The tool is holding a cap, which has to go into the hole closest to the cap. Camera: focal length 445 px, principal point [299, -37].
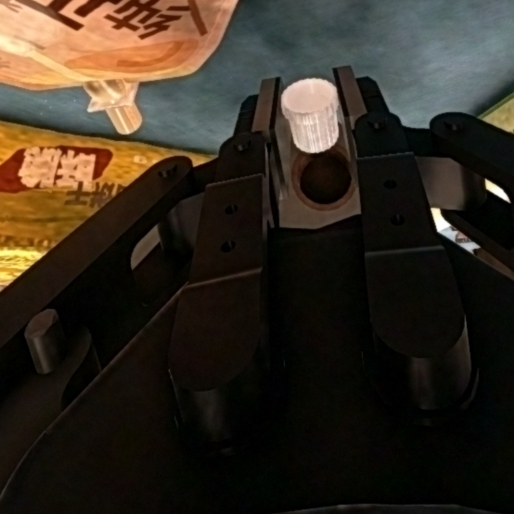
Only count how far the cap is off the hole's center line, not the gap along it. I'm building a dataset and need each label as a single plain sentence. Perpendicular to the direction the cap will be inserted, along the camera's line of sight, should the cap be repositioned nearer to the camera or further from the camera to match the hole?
It should be repositioned nearer to the camera.
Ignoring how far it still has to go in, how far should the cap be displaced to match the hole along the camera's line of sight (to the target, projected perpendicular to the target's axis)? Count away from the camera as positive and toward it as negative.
-3.2 mm
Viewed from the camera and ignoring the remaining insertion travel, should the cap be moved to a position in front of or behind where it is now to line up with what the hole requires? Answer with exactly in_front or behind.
in_front
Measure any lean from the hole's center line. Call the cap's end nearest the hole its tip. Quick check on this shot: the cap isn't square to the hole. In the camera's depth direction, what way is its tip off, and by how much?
Toward the camera, 25.9°
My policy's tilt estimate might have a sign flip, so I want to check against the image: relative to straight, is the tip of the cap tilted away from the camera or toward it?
The tip is tilted toward the camera.
